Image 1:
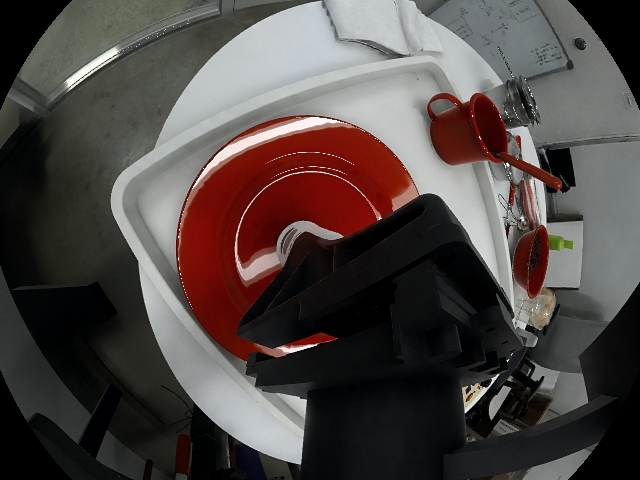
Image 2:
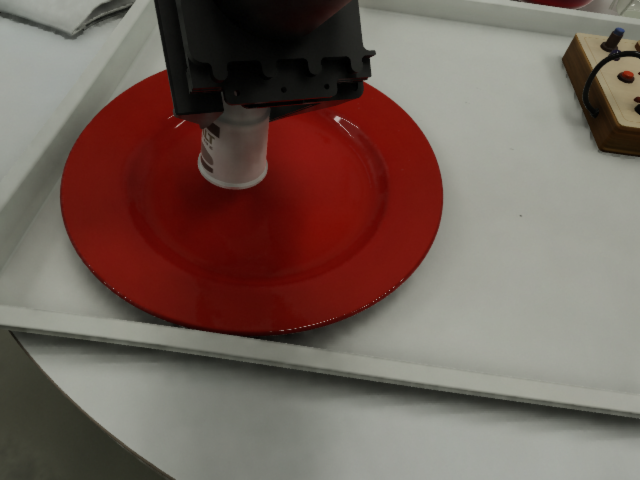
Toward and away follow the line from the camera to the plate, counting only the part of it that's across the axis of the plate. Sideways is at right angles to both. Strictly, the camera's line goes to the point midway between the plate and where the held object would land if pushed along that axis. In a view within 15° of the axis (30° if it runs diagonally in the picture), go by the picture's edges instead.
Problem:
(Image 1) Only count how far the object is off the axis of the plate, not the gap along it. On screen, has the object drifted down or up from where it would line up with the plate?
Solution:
Up
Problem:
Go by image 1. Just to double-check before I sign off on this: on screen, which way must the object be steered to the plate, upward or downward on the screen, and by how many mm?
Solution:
Downward, 2.9 mm
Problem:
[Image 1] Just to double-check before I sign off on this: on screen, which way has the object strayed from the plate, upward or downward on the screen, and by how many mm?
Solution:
Upward, 2.9 mm
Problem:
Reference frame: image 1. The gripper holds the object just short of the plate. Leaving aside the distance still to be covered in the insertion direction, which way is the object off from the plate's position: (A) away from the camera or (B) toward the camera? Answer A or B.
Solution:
B
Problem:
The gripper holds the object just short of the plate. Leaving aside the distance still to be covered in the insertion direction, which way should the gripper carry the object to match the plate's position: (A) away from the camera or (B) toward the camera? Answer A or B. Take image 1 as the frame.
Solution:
A
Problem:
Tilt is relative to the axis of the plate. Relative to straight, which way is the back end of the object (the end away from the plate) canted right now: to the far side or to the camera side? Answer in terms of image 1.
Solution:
Far side
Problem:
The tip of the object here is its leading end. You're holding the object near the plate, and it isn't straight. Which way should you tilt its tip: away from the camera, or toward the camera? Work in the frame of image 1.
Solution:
away
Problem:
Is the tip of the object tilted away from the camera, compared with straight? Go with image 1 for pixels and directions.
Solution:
No
